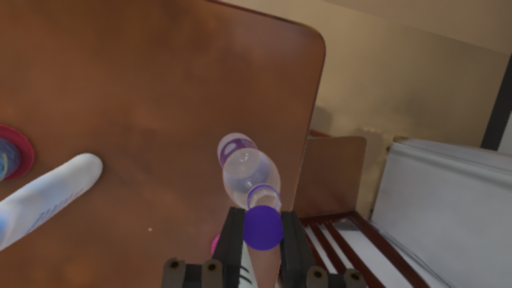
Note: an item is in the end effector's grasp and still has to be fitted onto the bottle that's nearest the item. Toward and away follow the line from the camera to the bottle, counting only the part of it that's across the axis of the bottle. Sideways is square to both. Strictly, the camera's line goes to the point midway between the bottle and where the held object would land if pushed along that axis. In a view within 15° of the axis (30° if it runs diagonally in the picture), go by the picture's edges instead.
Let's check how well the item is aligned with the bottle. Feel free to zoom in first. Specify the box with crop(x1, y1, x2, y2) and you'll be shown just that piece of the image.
crop(220, 170, 320, 270)
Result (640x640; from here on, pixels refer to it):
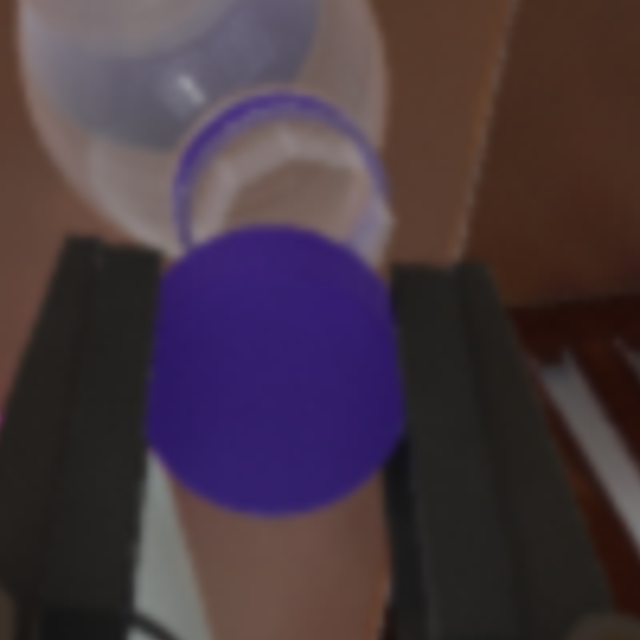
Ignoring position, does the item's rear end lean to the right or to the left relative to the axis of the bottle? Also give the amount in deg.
12° left
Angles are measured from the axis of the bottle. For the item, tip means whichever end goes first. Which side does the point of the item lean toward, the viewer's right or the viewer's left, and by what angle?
The viewer's right, 12°
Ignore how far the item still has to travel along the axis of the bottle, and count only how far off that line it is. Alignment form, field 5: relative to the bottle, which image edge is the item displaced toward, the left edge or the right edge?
Left edge
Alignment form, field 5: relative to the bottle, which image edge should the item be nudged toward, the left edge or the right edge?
Right edge
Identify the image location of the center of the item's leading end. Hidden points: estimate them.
[270, 345]
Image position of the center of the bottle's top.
[300, 238]
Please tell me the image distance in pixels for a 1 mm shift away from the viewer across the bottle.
6.4
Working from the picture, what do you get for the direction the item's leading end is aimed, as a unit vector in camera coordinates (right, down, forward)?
[0.02, -0.21, 0.98]
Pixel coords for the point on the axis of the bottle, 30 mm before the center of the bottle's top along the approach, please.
[365, 356]
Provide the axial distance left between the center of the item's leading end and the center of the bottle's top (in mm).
21.5
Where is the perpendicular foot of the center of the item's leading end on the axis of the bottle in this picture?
[344, 318]
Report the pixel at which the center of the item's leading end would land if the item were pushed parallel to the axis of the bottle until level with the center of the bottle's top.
[233, 261]
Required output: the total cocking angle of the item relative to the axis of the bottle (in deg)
13
